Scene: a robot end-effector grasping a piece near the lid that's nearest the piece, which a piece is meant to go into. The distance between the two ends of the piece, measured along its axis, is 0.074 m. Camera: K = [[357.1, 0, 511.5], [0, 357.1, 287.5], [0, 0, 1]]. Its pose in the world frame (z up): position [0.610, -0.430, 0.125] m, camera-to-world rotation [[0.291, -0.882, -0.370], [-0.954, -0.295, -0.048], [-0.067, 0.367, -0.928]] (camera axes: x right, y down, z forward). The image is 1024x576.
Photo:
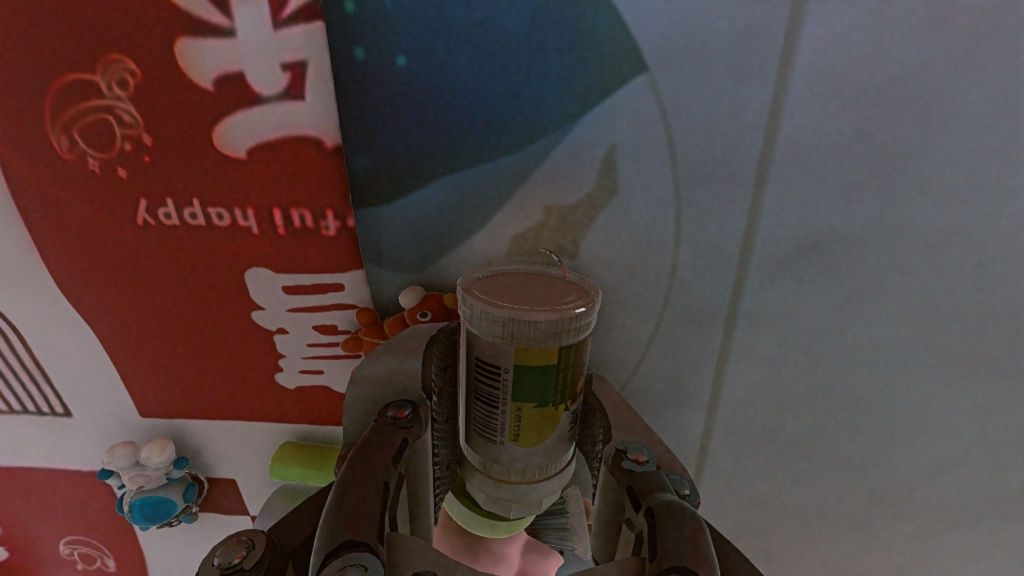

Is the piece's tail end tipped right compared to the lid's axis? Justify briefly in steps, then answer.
Leading end at x=514, y=470
50 mm back along its center line: x=523, y=353
If it were straight, that would be at x=559, y=361
The difference has a component of 36.8 px left
At about 3.16 px/mm, that's 36.8 / 3.16 = 11.6 mm
Its tail end leans asin(11.6 / 50) = 13° that way, so its leading end points right
=> no

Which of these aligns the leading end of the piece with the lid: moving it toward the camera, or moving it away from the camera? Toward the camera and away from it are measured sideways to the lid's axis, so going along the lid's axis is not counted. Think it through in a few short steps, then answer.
Leading end at x=514, y=470, lid at x=496, y=466
Gap along the axis ≈ 6.6 mm
Pushed straight in, it lands at x=508, y=483
Its miss has a component of 9.3 px toward the camera
Scale that way ≈ 2.14 px/mm
Offset = 9.3 / 2.14 = 4.3 mm
=> away

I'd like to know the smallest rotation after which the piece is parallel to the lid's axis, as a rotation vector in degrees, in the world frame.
[0, -1, -14]

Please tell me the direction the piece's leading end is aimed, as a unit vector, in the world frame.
[-0.97, -0.24, 0.02]

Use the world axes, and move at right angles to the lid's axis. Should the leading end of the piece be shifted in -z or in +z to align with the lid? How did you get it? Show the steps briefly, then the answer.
Move right ≈ -6.8 mm, along [0.00, -0.97, 0.23]
Move away from the camera ≈ 4.3 mm, along [0.00, -0.23, -0.97]
z: -6.8 × 0.23 + 4.3 × -0.97 = -5.7 mm
=> -z
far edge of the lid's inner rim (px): x=510, y=433
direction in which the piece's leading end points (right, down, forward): [-0.06, 0.93, 0.35]
